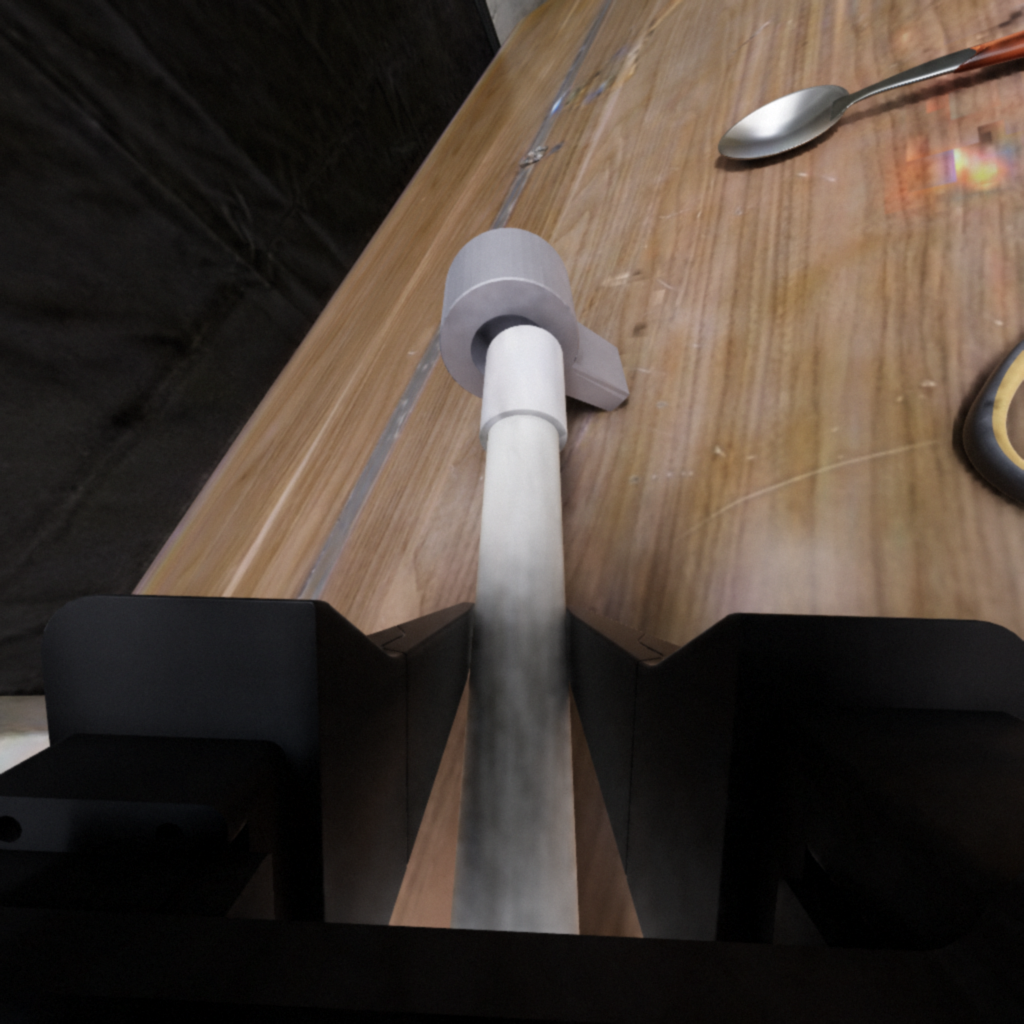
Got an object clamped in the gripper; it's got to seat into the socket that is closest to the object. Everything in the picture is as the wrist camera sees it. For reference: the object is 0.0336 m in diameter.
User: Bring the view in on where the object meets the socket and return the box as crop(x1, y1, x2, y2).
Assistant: crop(230, 200, 650, 620)
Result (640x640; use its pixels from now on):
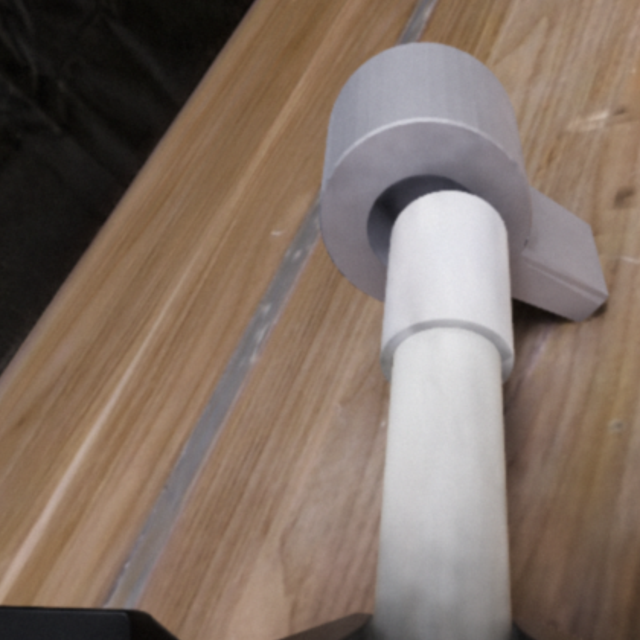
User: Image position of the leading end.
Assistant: x=448, y=244
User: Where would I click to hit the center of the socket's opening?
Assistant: x=426, y=232
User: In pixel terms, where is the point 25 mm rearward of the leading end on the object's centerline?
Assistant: x=447, y=309
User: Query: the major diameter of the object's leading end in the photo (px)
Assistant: 117
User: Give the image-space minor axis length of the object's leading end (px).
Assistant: 99
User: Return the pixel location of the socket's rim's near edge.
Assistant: x=421, y=174
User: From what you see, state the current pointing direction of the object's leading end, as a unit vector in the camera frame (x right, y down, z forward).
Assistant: [0.03, -0.89, 0.45]
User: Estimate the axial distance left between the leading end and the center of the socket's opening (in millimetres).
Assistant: 6.1
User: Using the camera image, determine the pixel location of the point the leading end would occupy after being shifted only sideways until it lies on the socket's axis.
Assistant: x=426, y=246
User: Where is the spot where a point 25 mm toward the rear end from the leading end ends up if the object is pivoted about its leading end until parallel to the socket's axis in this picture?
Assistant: x=453, y=308
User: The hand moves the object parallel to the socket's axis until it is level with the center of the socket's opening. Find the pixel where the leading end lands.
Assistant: x=447, y=230
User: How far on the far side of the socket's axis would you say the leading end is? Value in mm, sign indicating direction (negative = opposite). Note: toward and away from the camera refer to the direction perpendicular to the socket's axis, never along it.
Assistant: -0.1
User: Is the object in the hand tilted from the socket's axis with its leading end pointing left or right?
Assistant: Right
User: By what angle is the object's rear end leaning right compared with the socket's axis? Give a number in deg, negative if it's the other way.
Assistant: -3.3
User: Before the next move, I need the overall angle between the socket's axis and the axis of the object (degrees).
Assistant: 3.4
